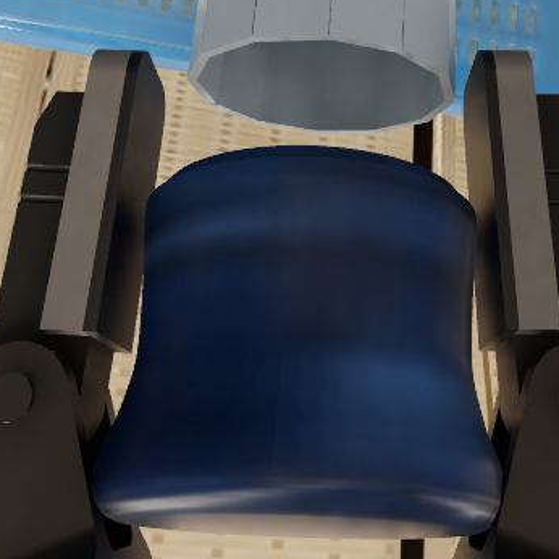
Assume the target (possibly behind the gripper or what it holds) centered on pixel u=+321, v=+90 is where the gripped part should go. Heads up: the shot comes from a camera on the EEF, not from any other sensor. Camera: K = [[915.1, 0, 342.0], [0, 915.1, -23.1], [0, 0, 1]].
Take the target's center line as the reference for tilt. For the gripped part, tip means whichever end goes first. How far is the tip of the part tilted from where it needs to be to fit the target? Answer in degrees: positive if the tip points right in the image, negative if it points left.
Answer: -2°

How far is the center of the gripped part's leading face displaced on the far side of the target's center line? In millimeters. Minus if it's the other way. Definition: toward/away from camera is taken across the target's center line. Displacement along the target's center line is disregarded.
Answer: 2.7

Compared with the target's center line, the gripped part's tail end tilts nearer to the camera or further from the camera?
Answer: Nearer

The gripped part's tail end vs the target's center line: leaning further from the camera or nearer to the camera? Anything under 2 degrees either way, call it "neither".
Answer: Nearer
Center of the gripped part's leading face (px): (312, 205)
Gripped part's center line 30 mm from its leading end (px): (301, 445)
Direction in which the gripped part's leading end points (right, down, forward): [0.03, -0.83, 0.56]
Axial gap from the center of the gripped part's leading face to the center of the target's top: 16.0 mm
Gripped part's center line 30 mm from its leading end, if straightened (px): (294, 446)
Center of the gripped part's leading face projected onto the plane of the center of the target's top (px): (320, 97)
